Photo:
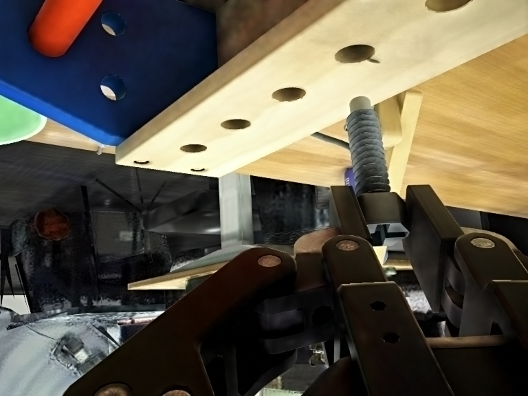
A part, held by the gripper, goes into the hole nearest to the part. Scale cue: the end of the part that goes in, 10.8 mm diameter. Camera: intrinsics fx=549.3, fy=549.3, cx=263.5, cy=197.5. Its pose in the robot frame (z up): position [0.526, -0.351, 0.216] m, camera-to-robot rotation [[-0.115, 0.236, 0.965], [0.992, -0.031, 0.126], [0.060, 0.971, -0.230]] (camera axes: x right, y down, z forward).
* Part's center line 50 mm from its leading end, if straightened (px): (374, 244)
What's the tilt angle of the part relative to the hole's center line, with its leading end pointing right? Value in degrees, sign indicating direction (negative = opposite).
-2
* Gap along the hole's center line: 21 mm
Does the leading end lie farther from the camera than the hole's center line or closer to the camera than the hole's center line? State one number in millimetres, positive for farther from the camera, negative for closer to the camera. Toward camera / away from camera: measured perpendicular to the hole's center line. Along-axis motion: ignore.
-6
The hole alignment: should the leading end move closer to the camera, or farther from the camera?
Farther
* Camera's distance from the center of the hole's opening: 21.1 cm
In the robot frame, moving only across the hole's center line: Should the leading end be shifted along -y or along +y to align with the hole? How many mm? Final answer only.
+y, 2 mm
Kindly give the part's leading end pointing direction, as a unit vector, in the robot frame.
[0.27, 0.05, -0.96]
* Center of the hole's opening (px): (355, 54)
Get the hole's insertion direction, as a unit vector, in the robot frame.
[0.00, 0.00, -1.00]
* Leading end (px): (359, 102)
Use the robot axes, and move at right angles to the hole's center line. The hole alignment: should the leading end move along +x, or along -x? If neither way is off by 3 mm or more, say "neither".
+x
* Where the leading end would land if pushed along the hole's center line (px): (353, 47)
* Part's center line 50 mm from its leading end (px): (379, 231)
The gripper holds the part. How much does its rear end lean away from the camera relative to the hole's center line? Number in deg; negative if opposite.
-16
